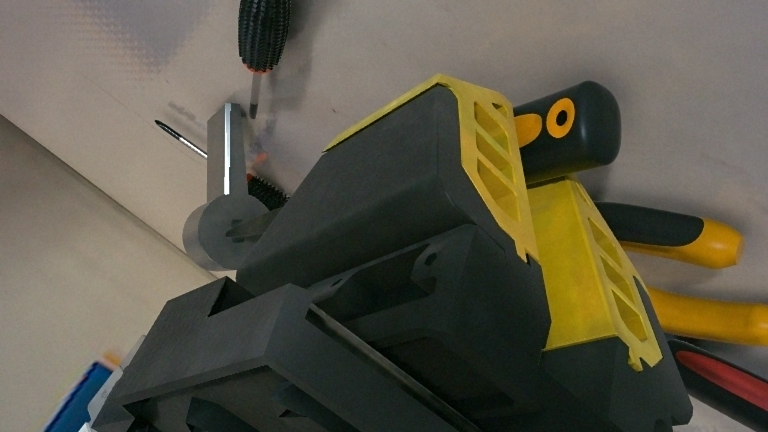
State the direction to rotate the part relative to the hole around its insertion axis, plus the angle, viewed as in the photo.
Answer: counterclockwise, 13°
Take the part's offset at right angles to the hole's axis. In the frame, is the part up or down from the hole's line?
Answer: It's down from the line in the frame.
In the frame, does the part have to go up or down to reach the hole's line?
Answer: It has to go up in the frame.
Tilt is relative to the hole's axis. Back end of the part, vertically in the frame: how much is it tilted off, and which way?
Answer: 5°, up
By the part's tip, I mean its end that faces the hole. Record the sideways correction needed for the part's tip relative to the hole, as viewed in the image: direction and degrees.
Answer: Right, 15°
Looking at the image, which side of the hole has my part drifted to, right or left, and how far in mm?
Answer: Left, 4.4 mm
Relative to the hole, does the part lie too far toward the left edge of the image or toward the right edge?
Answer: It lies too far toward the left edge.
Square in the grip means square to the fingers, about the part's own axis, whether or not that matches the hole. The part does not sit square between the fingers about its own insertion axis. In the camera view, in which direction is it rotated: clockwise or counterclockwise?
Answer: Counterclockwise
